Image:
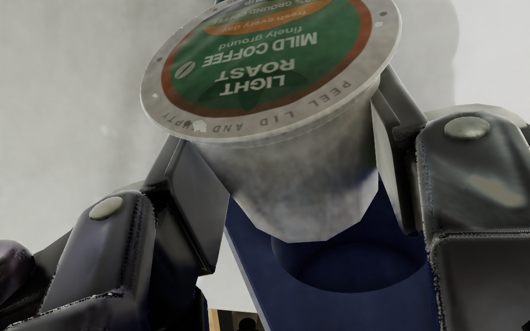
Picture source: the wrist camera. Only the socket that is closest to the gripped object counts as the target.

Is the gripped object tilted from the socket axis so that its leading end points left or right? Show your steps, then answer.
Leading end at (308, 185)
30 mm back along its center line: (280, 102)
If it were straight, that would be at (287, 82)
The difference has a component of 8.4 px left
At about 4.43 px/mm, that's 8.4 / 4.43 = 1.9 mm
Its tail end leans asin(1.9 / 30) = 4° that way, so its leading end points right
So: right
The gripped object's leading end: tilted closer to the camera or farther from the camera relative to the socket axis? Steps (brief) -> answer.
If it were straight, the gripped object would be seen about 54° from end-on
It's seen about 39° from end-on
Its tail end leans 54 - 39 = 15° closer to the camera, so its leading end points farther from the camera
So: farther
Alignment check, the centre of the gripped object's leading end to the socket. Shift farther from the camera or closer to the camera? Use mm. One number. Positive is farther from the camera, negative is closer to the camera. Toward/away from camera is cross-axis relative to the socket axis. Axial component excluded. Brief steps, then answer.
Leading end at (308, 185), socket at (349, 226)
Gap along the axis ≈ 9.7 mm
Pushed straight in, it lands at (314, 212)
Its miss has a component of 19.6 px farther from the camera
Scale that way ≈ 2.41 px/mm
Offset = 19.6 / 2.41 = 8.1 mm
So: -8.1
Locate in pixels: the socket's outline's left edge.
(270, 238)
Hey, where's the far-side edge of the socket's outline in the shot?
(338, 180)
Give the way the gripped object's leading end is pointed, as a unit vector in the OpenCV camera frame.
[0.28, 0.64, 0.72]
